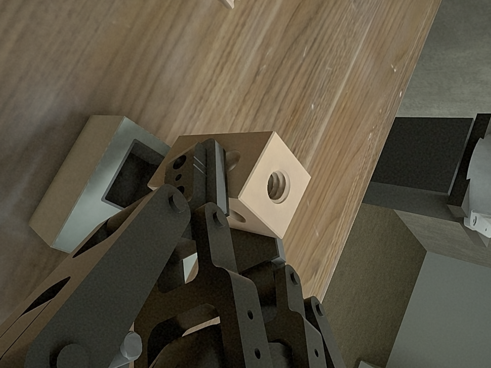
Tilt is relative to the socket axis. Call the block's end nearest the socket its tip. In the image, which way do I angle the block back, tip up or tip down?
Tip up
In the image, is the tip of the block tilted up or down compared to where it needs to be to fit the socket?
down
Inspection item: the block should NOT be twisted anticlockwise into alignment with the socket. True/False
False
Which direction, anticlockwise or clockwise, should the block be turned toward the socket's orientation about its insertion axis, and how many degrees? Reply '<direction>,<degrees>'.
anticlockwise,9
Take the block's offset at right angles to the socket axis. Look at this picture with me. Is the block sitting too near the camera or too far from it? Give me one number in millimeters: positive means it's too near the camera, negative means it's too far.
-12.0 mm
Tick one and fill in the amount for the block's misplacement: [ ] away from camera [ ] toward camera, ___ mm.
Away from camera, 12.0 mm
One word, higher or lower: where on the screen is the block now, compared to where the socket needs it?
higher
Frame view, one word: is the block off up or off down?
up
